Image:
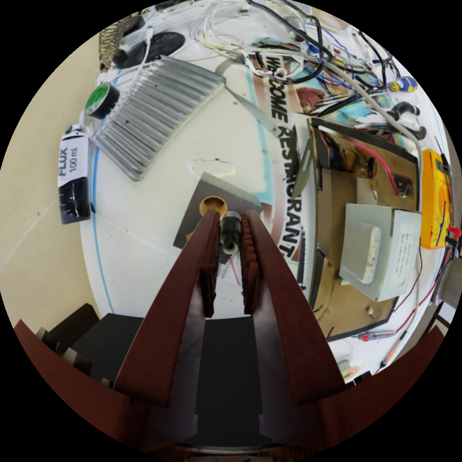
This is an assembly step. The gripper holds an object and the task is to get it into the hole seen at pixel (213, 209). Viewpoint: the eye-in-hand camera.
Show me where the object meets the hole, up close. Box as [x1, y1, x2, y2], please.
[190, 180, 290, 280]
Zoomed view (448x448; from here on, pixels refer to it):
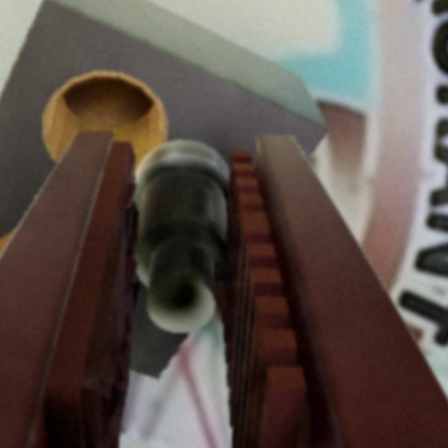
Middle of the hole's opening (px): (104, 130)
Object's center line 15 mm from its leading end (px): (182, 239)
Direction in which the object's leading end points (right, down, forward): [0.01, -0.49, 0.87]
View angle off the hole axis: 25 degrees
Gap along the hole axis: 3 mm
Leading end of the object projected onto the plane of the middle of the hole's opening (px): (182, 171)
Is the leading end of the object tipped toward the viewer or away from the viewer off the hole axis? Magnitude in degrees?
3 degrees away
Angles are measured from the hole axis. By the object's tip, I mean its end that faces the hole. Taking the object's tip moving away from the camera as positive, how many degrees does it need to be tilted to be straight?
-3°
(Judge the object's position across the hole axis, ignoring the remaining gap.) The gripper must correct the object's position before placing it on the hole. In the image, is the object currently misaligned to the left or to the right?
To the right
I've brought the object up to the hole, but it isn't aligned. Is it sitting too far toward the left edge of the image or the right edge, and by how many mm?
The right edge, 10 mm
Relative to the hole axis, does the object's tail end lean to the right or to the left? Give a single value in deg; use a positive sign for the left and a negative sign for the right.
4
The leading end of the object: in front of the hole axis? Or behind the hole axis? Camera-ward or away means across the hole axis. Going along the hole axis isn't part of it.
Behind
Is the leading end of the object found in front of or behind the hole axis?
Behind
